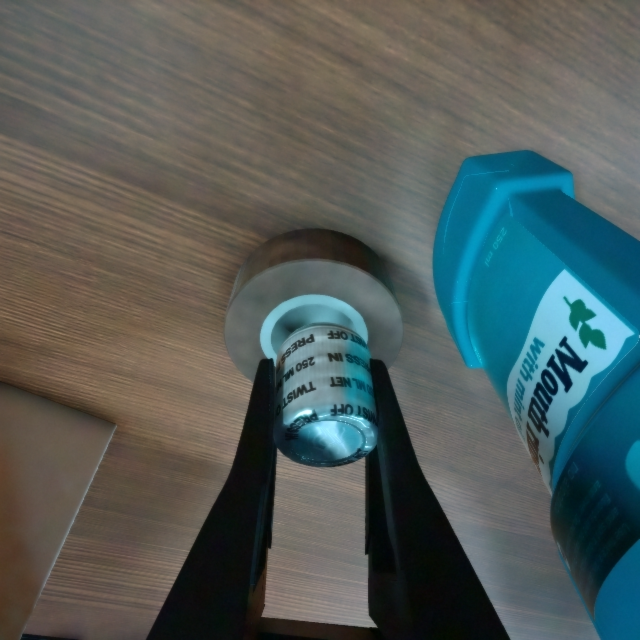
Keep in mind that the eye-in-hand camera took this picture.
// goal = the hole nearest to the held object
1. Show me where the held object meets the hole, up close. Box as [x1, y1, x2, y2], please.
[160, 250, 430, 520]
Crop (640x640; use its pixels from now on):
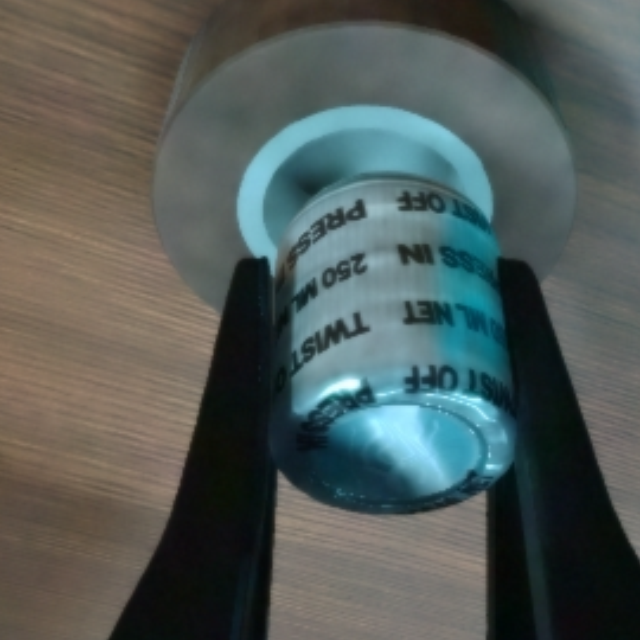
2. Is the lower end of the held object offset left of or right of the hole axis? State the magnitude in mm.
3 mm right
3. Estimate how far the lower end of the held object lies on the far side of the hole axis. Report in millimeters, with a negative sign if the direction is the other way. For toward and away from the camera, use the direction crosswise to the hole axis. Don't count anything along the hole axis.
-5
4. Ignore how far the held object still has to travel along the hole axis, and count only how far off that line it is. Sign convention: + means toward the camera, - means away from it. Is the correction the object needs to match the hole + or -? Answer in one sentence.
The correction is -.
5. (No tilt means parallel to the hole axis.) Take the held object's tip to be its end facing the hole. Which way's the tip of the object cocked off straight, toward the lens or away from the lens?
Toward
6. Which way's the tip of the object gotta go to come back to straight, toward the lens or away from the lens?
Away
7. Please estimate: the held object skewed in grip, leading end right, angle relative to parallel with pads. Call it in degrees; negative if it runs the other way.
-1
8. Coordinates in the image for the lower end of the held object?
(387, 243)
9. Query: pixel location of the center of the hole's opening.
(365, 213)
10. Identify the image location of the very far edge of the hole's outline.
(367, 288)
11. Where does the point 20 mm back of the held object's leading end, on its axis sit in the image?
(391, 348)
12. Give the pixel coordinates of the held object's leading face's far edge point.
(387, 311)
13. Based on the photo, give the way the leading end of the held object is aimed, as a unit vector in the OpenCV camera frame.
[-0.02, -0.65, 0.76]
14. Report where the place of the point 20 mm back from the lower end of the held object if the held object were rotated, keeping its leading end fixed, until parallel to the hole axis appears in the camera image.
(390, 340)
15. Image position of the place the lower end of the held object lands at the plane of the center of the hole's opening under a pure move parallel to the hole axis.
(385, 190)
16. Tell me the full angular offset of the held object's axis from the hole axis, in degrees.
5
